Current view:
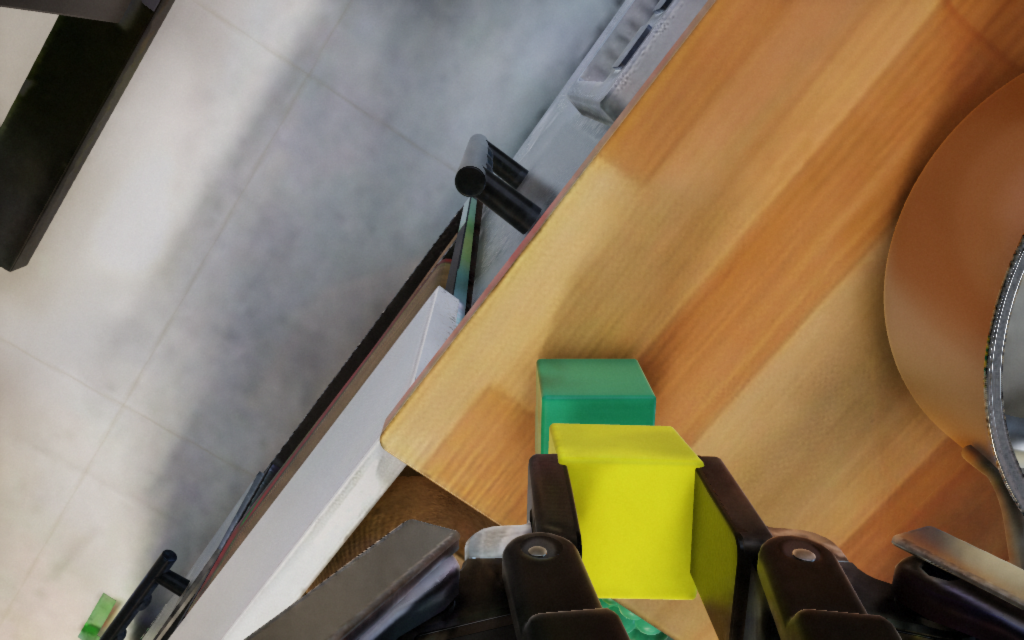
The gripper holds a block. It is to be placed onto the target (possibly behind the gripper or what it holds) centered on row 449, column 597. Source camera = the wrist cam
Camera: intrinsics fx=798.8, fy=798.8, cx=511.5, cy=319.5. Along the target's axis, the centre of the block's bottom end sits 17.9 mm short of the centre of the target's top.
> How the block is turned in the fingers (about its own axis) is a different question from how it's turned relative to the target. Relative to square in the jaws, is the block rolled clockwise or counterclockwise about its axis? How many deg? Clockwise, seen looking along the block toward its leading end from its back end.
0.3° clockwise
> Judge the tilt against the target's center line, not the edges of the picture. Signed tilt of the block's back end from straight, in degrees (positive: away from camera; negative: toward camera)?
-9.8°
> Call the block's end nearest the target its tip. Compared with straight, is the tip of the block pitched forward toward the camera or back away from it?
The tip is pitched back away from the camera.
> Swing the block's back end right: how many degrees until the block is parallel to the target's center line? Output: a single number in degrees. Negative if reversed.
-2.7
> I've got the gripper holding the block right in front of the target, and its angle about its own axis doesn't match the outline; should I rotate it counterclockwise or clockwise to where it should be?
Rotate it 1.5° counterclockwise.
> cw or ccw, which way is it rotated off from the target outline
cw
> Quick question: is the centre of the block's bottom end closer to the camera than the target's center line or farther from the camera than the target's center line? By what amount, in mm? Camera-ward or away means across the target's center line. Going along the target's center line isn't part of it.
0 mm
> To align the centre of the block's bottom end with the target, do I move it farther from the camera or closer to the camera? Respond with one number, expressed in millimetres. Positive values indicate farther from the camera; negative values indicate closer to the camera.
0
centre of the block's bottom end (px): (608, 483)
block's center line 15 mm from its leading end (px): (618, 506)
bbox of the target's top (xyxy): [540, 397, 657, 499]
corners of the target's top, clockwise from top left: (542, 397), (657, 397), (650, 499), (540, 499)
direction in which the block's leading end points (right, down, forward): [-0.02, -0.12, 0.99]
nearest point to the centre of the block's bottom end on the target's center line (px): (607, 483)
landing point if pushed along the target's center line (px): (599, 449)
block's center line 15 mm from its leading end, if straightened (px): (618, 517)
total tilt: 10.1°
